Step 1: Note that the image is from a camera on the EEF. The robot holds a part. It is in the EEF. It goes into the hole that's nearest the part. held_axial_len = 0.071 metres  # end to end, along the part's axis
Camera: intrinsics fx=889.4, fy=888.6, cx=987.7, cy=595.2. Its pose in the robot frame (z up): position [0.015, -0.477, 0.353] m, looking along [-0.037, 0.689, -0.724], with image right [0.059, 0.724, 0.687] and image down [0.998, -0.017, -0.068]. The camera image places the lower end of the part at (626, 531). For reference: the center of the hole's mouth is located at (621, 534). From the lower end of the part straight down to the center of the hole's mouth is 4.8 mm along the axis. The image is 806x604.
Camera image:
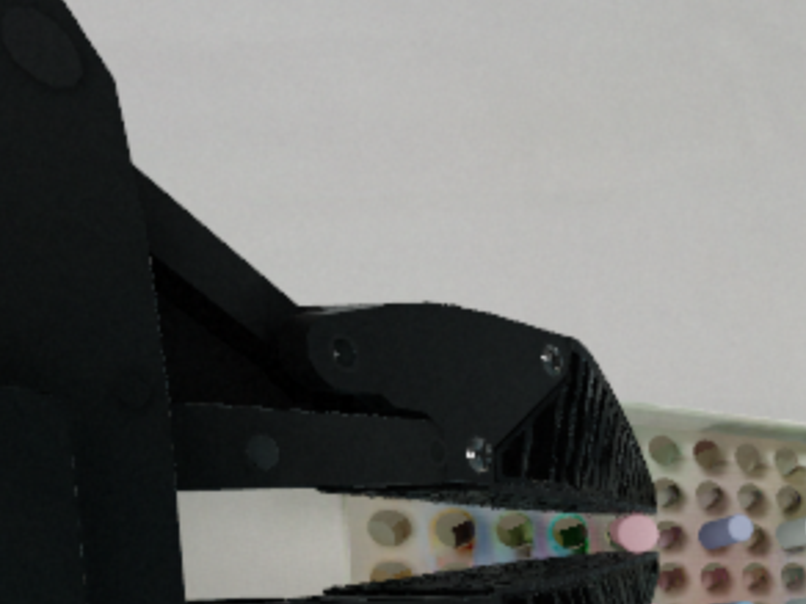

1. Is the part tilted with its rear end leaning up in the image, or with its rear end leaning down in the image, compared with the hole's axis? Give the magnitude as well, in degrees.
down, 1°
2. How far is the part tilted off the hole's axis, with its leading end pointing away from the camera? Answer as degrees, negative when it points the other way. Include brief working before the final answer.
If it were straight, the part would be seen about 23° from end-on
It's seen about 2° from end-on
Its rear end leans 23 - 2 = 21° toward the camera, so its leading end points away from the camera
Final answer: 21
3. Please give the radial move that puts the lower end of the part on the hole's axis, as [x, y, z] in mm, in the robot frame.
[0.1, 0.4, 0.0]
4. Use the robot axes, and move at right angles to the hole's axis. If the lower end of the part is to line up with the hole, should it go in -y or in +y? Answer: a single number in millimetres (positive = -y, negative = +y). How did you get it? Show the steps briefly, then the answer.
Move down in the image ≈ 0.2 mm, along [0.95, 0.32, 0.00]
Move away from the camera ≈ 0.3 mm, along [-0.32, 0.95, 0.00]
y: 0.2 × 0.32 + 0.3 × 0.95 = 0.3 mm
Final answer: -0.3
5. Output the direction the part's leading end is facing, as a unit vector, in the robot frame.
[-0.13, 0.34, -0.93]
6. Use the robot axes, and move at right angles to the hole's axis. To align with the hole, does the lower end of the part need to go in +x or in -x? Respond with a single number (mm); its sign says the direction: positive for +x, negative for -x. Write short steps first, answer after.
Move down in the image ≈ 0.2 mm, along [0.95, 0.32, 0.00]
Move away from the camera ≈ 0.3 mm, along [-0.32, 0.95, 0.00]
x: 0.2 × 0.95 + 0.3 × -0.32 = 0.1 mm
Final answer: 0.1
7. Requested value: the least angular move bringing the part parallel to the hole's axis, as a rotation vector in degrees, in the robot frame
[-20, -8, 0]
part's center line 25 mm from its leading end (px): (629, 532)
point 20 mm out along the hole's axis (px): (650, 525)
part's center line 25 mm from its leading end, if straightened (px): (664, 520)
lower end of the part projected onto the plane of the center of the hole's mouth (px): (619, 533)
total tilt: 21°
